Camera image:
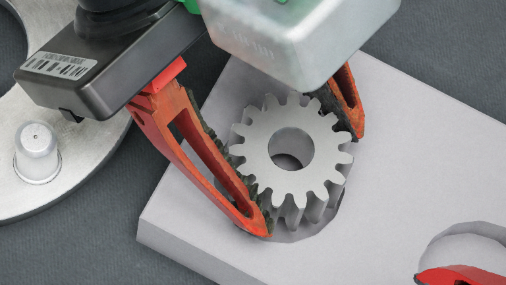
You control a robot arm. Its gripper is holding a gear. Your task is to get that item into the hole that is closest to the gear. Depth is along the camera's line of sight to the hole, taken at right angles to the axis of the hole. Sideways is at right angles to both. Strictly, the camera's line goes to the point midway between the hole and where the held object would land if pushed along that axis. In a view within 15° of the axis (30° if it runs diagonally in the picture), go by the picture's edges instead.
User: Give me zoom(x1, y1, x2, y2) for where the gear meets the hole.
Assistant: zoom(190, 50, 410, 270)
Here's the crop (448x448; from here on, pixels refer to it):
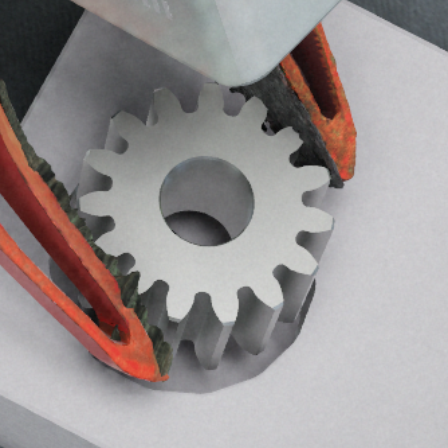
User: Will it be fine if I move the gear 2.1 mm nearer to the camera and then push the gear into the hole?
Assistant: Yes. It's already straight, so go ahead.
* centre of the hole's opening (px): (183, 264)
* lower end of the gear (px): (190, 252)
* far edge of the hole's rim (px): (230, 148)
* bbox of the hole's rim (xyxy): [50, 140, 315, 394]
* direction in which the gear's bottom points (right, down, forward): [-0.09, 0.35, 0.93]
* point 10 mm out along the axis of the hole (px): (191, 244)
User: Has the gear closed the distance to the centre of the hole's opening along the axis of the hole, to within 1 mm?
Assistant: yes
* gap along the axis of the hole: 0.9 mm
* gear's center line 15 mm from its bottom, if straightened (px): (202, 223)
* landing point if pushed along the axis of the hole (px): (189, 254)
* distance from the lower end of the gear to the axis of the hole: 2.2 mm
